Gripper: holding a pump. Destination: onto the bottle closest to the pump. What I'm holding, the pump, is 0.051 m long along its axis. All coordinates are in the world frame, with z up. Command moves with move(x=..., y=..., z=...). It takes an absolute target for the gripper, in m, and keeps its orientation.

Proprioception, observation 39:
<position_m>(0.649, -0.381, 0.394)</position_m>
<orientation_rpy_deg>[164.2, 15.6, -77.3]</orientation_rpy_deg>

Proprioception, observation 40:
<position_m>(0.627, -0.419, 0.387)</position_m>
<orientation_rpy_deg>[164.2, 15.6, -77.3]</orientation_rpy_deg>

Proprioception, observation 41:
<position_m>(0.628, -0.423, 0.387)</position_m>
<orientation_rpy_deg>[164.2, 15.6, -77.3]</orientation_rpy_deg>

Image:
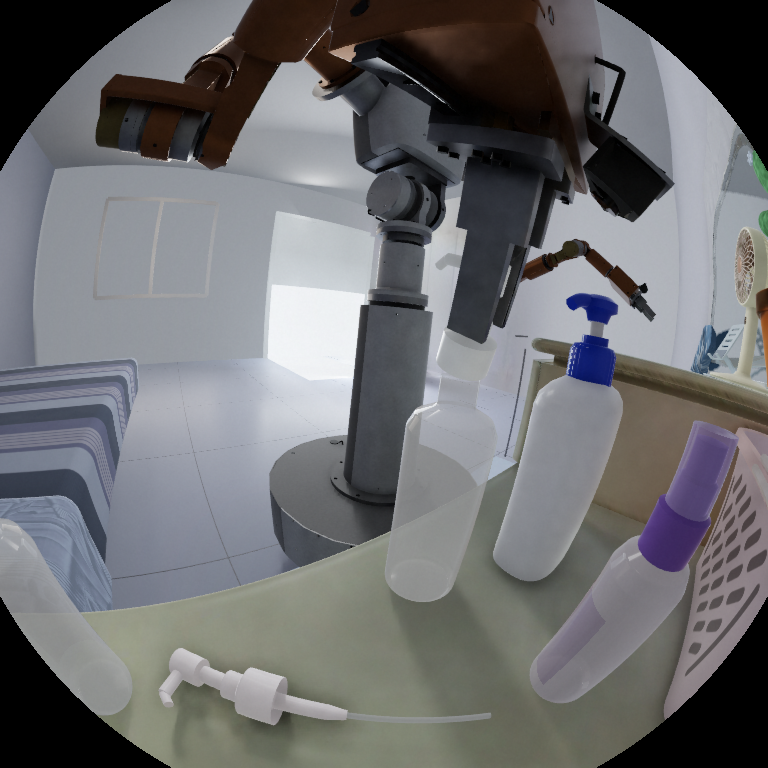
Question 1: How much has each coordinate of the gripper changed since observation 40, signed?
(0.001, -0.004, 0.000)
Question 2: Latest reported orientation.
[164.2, 15.6, -77.3]
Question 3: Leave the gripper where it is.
move(x=0.628, y=-0.423, z=0.387)
